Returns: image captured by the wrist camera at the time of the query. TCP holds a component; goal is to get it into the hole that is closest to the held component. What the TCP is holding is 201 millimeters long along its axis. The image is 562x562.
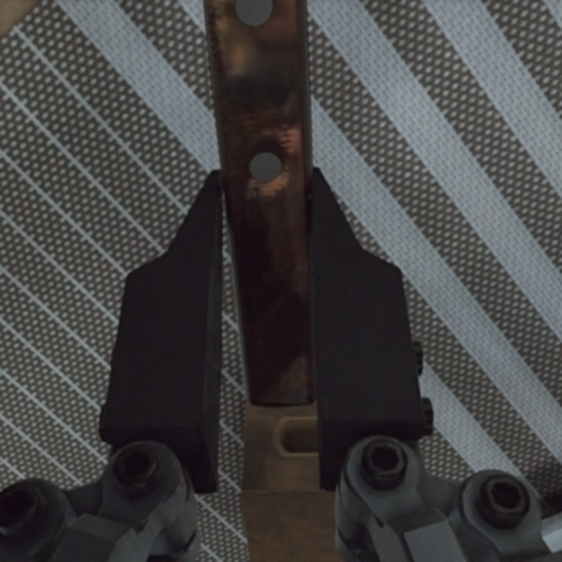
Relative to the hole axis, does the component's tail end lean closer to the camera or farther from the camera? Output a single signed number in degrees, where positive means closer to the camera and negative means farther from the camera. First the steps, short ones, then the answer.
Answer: If it were straight, the component would be seen about 43° from end-on
It's seen about 43° from end-on
Its tail end leans 43 - 43 = 0°
Final answer: 0
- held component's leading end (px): (283, 396)
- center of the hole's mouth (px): (317, 435)
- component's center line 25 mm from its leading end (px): (277, 316)
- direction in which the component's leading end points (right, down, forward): [0.05, 0.80, 0.60]
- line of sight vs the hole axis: 40°
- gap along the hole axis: 13.2 mm
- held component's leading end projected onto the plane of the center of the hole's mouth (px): (285, 432)
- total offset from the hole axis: 8.1 mm
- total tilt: 1°
